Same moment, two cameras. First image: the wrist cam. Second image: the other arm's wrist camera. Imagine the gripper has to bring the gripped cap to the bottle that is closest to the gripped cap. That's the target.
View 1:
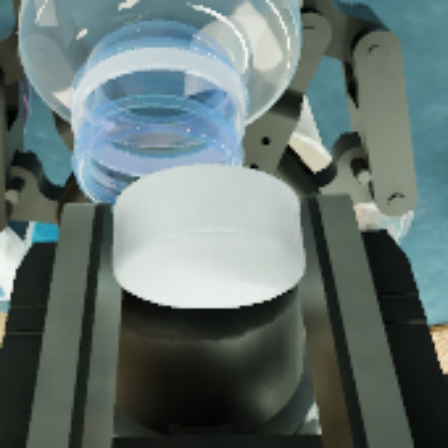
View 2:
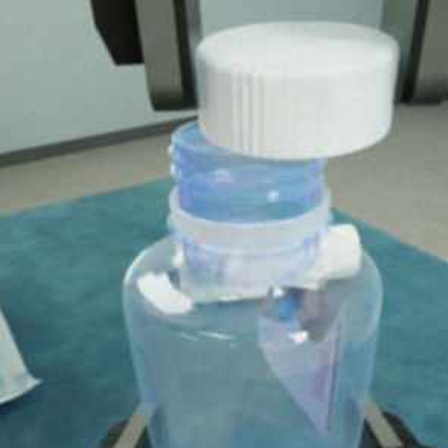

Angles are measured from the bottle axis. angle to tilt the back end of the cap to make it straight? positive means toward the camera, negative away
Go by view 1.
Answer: +5°

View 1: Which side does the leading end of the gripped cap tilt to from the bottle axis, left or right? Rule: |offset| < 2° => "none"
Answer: none

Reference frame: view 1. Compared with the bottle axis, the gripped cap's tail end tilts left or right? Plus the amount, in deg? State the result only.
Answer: 0°

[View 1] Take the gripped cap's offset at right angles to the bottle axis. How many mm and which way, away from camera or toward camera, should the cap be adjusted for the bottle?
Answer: 6 mm toward the camera.

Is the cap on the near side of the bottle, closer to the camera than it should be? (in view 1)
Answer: No
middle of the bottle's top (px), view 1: (157, 178)
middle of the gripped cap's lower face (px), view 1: (205, 212)
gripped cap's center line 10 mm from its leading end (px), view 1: (207, 266)
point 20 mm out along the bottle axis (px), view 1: (156, 289)
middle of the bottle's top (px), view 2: (248, 131)
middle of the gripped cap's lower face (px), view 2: (293, 122)
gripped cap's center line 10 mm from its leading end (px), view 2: (295, 54)
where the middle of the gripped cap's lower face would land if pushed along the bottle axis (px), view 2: (293, 140)
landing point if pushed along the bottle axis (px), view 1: (205, 198)

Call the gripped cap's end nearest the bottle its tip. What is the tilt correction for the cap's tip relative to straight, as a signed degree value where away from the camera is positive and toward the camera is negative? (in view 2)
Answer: -5°

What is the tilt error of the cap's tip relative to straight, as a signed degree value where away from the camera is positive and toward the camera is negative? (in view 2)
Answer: +5°
